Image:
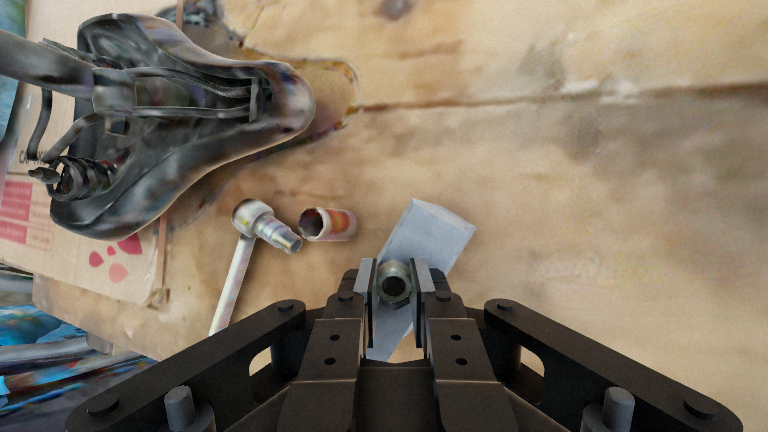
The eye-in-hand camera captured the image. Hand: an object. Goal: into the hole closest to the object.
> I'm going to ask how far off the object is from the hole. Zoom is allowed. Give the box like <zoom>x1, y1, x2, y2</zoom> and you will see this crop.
<zoom>310, 220, 440, 350</zoom>
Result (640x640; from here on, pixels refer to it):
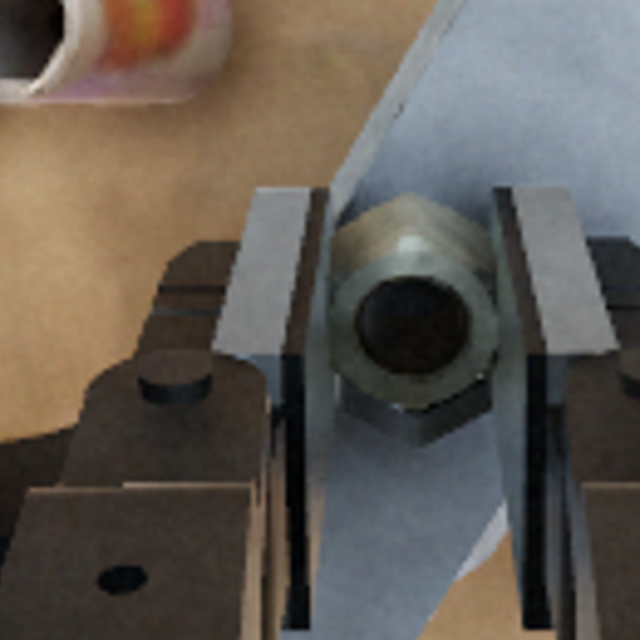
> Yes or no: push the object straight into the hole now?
No. Swing the object's rear end 4° to the near side, pivoting on its leading end. Shift the object 10.8 mm to the far side. Then push it straight in.
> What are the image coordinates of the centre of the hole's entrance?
(417, 362)
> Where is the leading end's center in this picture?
(411, 272)
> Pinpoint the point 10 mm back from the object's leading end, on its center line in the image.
(412, 324)
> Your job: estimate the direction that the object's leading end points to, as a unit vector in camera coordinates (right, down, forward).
[0.02, -0.28, 0.96]
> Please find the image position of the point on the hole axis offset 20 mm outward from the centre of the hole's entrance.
(420, 465)
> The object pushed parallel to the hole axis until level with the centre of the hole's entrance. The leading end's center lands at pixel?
(410, 256)
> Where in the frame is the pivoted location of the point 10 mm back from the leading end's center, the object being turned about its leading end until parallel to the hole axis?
(412, 316)
